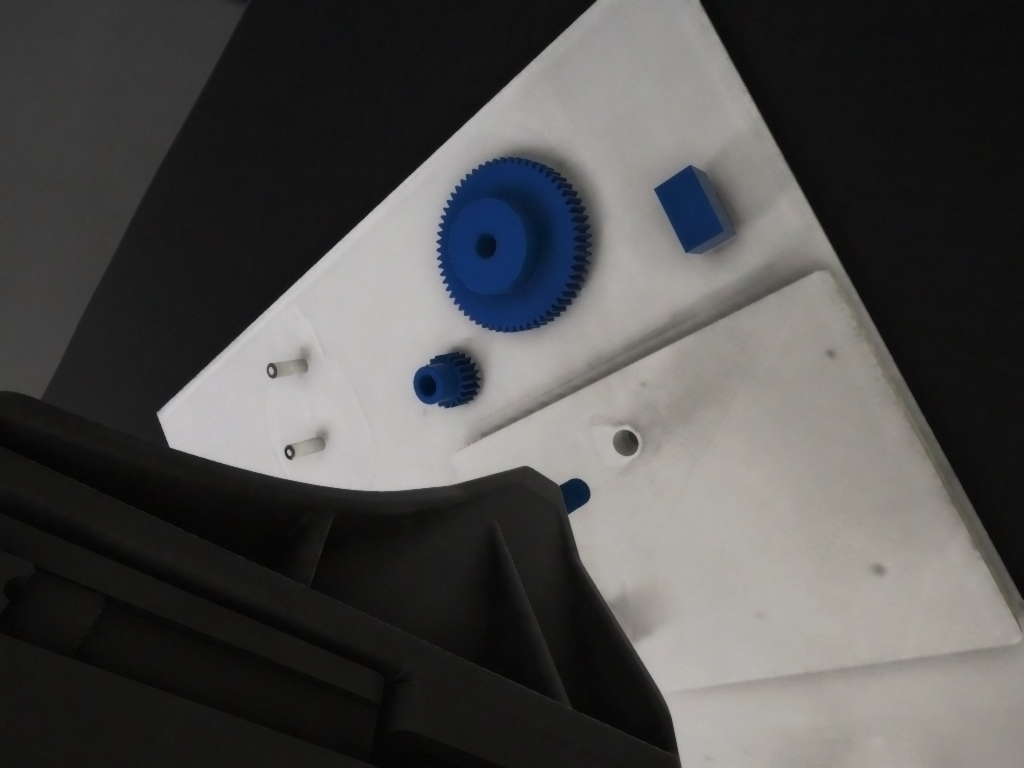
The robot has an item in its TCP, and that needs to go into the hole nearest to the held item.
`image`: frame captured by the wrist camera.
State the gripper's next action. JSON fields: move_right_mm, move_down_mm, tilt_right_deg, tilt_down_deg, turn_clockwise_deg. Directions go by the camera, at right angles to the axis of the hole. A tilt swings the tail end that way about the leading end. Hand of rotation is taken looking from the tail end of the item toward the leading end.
{"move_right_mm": 1.2, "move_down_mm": -7.1, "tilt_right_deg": 2, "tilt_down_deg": 0, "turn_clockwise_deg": 0}
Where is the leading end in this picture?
(578, 491)
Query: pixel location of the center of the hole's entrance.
(625, 442)
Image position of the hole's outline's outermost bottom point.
(624, 455)
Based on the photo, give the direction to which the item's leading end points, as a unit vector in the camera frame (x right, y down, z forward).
[0.57, -0.14, 0.81]
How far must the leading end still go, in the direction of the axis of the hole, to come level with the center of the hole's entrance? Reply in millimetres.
31.9 mm
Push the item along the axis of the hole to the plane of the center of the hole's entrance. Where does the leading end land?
(621, 462)
